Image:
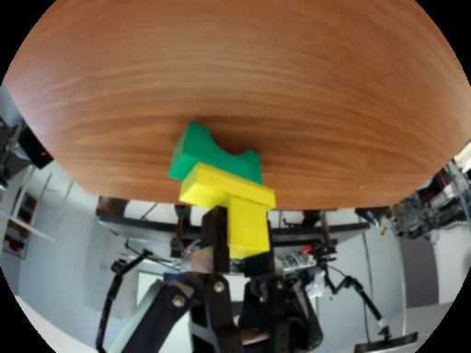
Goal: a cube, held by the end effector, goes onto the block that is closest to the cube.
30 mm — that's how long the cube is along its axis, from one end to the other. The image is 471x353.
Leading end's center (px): [235, 209]
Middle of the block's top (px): [228, 205]
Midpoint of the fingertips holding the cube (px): [236, 218]
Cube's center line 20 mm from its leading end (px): [236, 238]
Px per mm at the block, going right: 1.5
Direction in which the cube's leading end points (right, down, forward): [-0.03, -0.79, 0.61]
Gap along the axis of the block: 1.9 mm
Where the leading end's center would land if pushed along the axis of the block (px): [235, 207]
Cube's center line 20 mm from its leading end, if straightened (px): [235, 238]

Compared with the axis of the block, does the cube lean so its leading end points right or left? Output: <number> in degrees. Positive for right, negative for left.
-2

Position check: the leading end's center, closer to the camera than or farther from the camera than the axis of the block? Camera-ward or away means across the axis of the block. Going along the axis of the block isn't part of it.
Farther

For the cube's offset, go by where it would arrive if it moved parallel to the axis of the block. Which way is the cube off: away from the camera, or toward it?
away

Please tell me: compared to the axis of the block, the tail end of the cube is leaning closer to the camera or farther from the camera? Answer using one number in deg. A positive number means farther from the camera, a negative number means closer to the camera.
-5
